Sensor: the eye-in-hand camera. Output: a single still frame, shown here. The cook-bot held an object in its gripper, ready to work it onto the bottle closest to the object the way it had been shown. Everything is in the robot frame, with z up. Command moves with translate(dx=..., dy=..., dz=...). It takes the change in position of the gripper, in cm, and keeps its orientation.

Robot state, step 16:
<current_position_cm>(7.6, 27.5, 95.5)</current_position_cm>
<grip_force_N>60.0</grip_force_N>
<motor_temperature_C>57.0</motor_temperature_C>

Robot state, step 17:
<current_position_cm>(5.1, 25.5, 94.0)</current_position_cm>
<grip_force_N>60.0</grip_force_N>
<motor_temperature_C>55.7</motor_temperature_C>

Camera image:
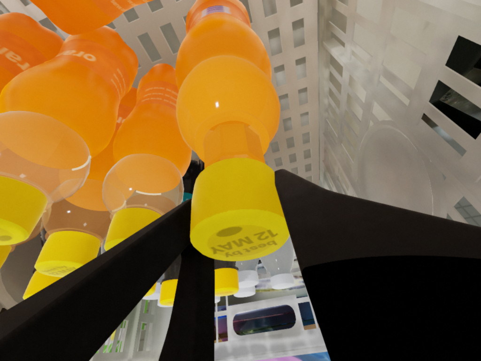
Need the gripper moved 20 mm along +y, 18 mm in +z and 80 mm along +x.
translate(dx=8.0, dy=2.0, dz=1.8)
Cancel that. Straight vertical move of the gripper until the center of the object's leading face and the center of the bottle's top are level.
translate(dx=0.0, dy=0.0, dz=-0.9)
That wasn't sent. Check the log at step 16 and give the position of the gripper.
(7.6, 27.5, 95.5)
